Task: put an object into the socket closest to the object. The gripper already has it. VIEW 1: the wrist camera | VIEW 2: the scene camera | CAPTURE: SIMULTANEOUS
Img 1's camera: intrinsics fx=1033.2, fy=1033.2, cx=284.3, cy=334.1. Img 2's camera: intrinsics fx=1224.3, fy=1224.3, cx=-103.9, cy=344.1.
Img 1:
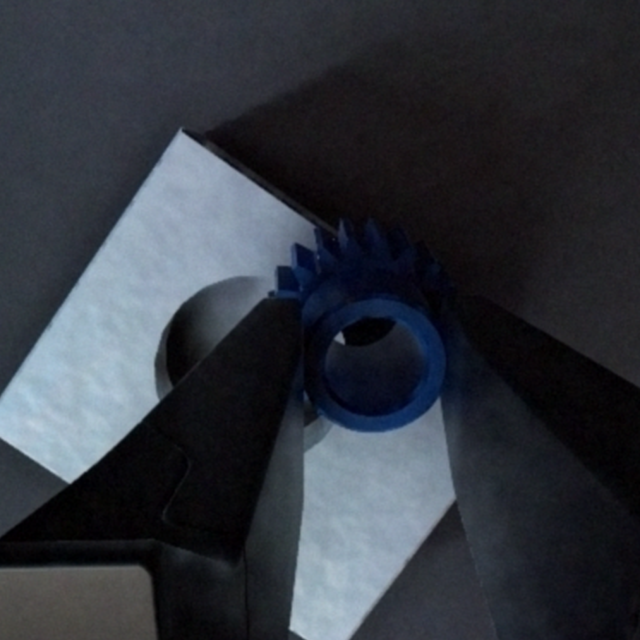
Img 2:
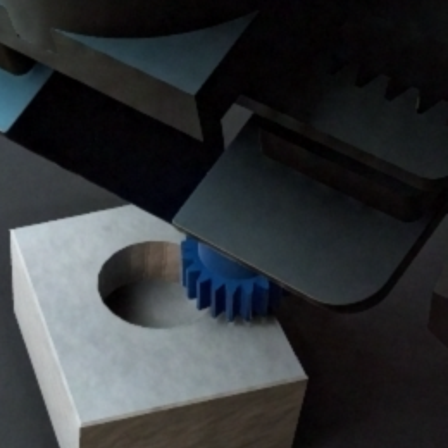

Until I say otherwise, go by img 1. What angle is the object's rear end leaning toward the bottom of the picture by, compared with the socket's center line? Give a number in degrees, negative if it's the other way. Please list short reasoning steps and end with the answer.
Leading end at (358, 306)
20 mm back along its center line: (373, 365)
If it were straight, that would be at (371, 332)
The difference has a component of 33.5 px toward the bottom of the picture
At about 9.52 px/mm, that's 33.5 / 9.52 = 3.5 mm
Its rear end leans asin(3.5 / 20) = 10° that way, so its leading end points toward the top of the picture
Answer: 10
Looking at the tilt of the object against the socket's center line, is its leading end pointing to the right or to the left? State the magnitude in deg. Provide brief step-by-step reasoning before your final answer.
Leading end at (358, 306)
20 mm back along its center line: (373, 365)
If it were straight, that would be at (371, 332)
The difference has a component of 3.0 px to the right
At about 9.67 px/mm, that's 3.0 / 9.67 = 0.3 mm
Its rear end leans asin(0.3 / 20) = 1° that way, so its leading end points to the left
Answer: Left, 1 deg
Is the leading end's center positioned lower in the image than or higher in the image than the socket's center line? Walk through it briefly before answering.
Leading end at (358, 306), socket at (252, 373)
Gap along the axis ≈ 3.6 mm
Pushed straight in, it lands at (356, 302)
Its miss has a component of 70.9 px toward the top of the picture
Scale that way ≈ 7.81 px/mm
Offset = 70.9 / 7.81 = 9.1 mm
Answer: Higher
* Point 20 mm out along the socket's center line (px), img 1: (245, 410)
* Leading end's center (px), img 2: (237, 276)
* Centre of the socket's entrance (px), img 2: (157, 283)
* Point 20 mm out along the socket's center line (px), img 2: (163, 215)
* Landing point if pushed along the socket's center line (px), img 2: (235, 287)
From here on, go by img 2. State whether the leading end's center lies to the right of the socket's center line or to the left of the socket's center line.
Right
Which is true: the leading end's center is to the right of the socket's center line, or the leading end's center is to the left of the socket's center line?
Right
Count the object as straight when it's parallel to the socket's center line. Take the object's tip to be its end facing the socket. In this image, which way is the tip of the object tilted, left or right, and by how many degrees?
Right, 4 degrees
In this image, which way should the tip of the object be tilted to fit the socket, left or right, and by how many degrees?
Left, 4 degrees
